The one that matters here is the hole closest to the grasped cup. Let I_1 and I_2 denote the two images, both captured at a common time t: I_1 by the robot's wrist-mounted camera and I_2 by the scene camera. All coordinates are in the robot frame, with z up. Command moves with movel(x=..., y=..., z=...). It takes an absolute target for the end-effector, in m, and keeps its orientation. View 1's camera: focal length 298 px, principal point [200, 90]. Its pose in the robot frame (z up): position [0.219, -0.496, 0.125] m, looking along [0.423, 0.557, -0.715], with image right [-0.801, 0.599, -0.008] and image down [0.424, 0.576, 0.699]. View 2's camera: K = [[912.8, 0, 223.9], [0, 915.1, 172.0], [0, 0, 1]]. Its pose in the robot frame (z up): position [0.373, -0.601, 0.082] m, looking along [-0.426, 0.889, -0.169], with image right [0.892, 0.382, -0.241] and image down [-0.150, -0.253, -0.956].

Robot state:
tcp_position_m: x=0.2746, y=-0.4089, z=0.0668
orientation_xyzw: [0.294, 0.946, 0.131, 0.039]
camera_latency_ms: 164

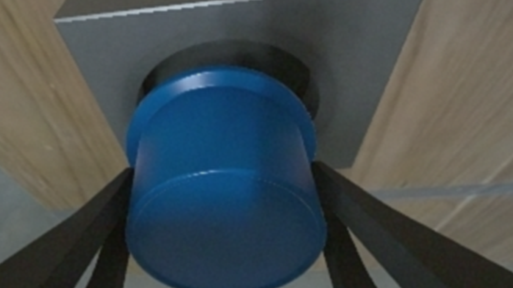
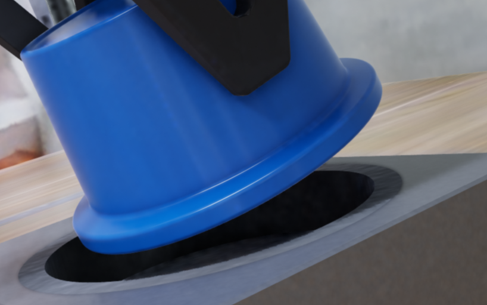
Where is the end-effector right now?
x=0.2746, y=-0.4089, z=0.0668

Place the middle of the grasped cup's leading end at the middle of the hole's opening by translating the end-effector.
movel(x=0.2672, y=-0.4129, z=0.0531)

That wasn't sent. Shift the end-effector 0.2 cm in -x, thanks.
movel(x=0.2726, y=-0.4089, z=0.0668)
